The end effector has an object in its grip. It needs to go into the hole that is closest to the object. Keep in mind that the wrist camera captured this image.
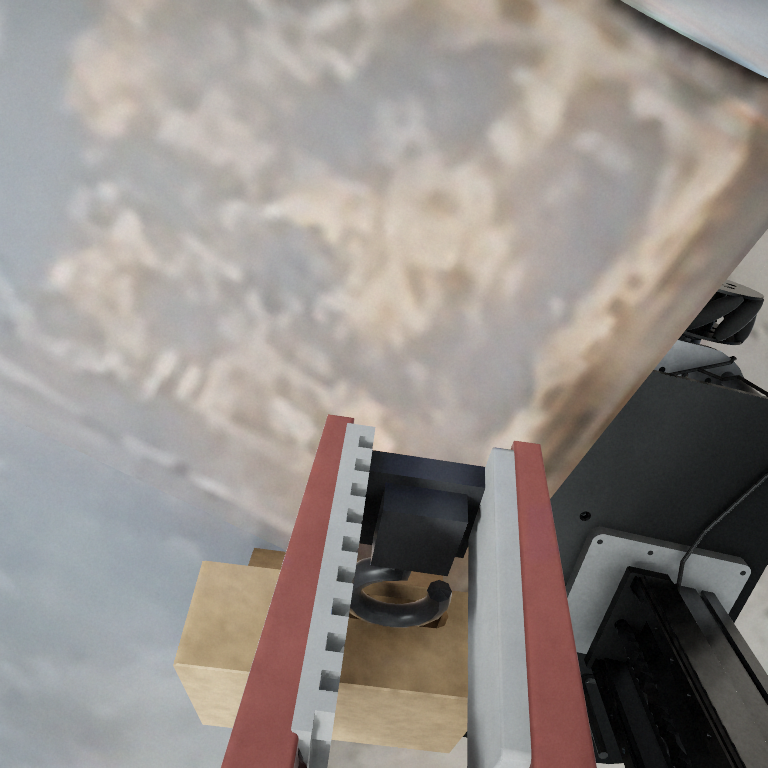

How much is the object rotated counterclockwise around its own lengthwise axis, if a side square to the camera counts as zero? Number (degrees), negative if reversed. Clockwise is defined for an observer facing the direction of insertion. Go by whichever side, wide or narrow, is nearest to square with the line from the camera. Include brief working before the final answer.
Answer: Across its leading end, its midline runs from (360, 617) to (412, 624)
Square to the camera, that would run from (361, 612) to (411, 629)
So it's rolled about 11° counterclockwise
So: 11
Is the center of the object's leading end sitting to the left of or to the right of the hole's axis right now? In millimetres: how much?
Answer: 1.0 mm left
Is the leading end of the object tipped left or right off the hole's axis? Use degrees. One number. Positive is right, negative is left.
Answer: -1
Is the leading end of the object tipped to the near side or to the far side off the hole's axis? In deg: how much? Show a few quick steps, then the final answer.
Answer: If it were straight, the object would be seen about 21° from end-on
It's seen about 29° from end-on
Its rear end leans 29 - 21 = 8° to the far side, so its leading end points to the near side
So: 8° to the near side
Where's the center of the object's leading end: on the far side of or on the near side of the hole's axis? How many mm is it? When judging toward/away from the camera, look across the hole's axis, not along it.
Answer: 3.3 mm to the near side
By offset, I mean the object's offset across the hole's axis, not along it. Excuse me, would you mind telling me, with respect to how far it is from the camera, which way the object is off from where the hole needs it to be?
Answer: Too near the camera
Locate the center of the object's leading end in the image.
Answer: (386, 620)
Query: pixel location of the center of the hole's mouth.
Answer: (394, 610)
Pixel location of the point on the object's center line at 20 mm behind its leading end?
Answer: (403, 562)
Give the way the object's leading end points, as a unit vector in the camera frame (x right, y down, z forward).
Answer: [-0.14, 0.73, 0.67]
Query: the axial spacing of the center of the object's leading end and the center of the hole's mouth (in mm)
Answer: 2.3
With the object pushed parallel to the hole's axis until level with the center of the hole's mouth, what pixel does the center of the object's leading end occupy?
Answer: (385, 625)
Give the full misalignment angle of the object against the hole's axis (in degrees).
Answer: 8
